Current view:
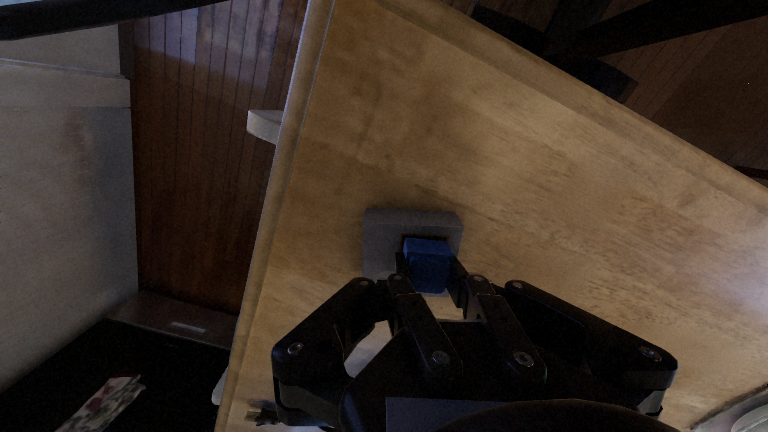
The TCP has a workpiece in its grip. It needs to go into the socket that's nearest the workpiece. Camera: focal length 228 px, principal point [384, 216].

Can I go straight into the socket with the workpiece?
Not yet. Roll the workpiece 4 degrees counterclockwise, as seen from its tail end. Then push it straight in.

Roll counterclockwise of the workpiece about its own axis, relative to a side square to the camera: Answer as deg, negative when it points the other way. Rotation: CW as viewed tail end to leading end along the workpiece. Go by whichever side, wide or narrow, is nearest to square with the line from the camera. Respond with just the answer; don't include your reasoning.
-22

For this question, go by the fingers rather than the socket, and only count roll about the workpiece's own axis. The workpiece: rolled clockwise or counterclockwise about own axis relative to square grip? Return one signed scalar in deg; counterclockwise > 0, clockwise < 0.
-6

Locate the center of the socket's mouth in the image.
[422, 254]

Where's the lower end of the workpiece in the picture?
[422, 257]

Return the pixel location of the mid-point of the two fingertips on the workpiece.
[422, 264]

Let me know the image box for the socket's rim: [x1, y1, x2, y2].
[399, 234, 447, 272]

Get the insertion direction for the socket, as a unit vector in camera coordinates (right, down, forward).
[0.02, -0.43, 0.90]

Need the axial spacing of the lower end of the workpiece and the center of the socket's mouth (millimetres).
3.4

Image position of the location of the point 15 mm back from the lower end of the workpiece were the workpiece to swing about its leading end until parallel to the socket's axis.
[425, 269]

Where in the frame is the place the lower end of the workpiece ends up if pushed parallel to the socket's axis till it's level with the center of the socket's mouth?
[421, 254]
